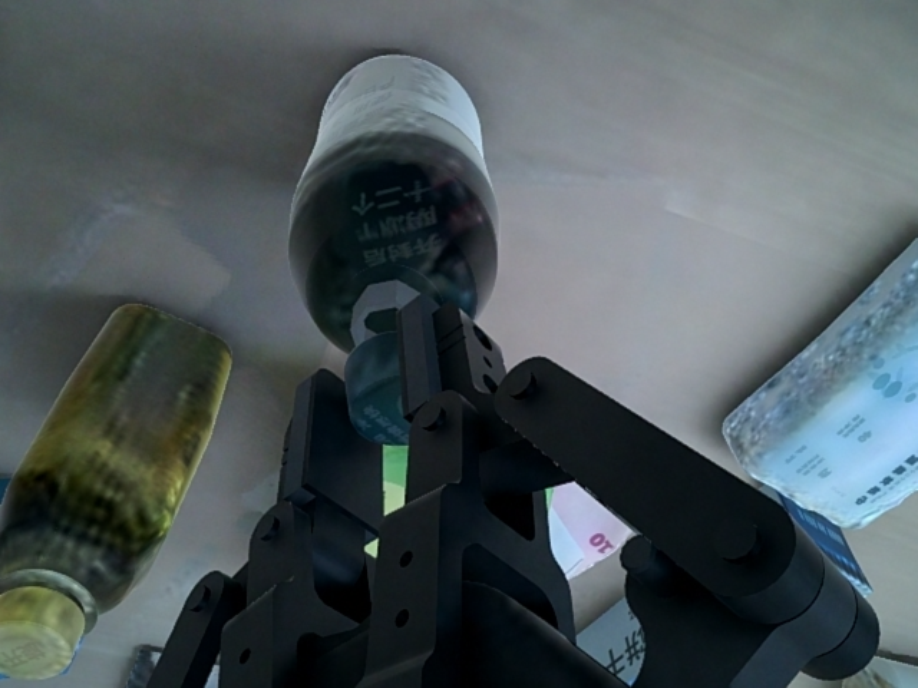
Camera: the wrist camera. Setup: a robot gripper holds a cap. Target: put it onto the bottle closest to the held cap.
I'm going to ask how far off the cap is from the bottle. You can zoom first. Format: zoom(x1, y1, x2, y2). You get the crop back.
zoom(280, 260, 500, 480)
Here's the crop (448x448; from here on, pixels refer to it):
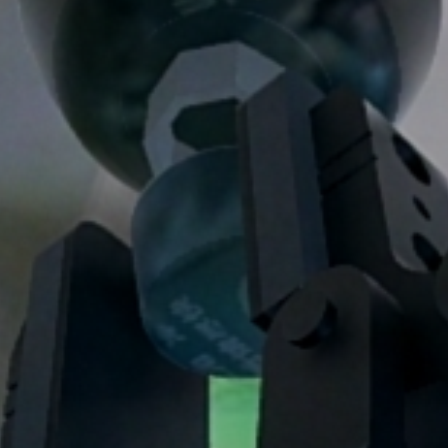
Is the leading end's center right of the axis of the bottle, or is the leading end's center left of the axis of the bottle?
Right
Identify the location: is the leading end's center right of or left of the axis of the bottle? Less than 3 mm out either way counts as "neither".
neither
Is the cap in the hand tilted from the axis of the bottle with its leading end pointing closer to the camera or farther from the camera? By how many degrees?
Closer, 8 deg
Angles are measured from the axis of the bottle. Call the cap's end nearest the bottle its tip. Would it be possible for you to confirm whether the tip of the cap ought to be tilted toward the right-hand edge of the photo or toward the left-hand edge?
It ought to be tilted toward the right-hand edge.
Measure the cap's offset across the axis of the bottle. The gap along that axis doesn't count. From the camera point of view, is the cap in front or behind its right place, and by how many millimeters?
In front, 2.9 mm
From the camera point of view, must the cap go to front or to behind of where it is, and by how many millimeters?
To behind, 2.9 mm
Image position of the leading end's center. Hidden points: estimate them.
(237, 219)
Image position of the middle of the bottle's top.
(222, 154)
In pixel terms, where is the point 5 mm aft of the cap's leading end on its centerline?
(242, 249)
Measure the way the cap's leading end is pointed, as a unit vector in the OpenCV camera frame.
[-0.17, -0.65, 0.74]
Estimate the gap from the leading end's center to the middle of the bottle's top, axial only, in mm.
18.5 mm
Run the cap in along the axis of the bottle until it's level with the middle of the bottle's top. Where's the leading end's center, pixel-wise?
(240, 136)
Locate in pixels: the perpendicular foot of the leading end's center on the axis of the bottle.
(217, 239)
